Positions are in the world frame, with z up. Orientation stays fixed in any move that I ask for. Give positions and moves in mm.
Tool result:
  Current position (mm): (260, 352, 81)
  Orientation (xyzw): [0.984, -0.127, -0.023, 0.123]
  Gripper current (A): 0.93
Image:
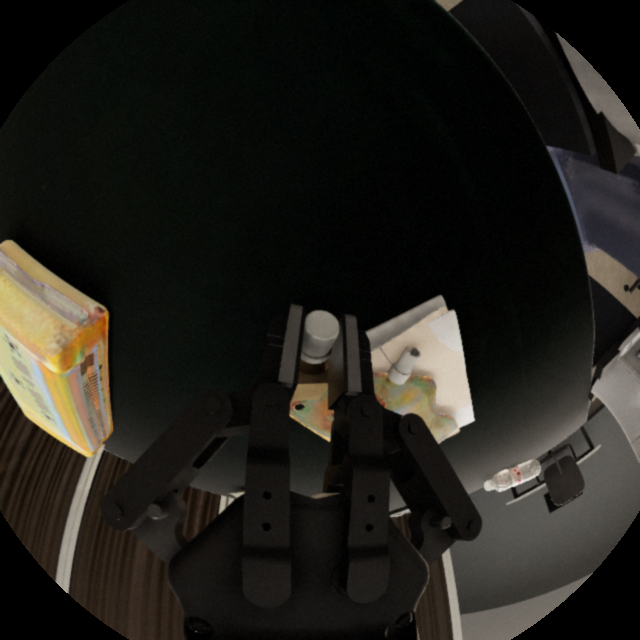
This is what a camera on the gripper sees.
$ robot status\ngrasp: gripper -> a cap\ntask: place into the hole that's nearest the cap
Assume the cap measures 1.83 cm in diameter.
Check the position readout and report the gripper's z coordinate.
81
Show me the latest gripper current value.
0.93 A
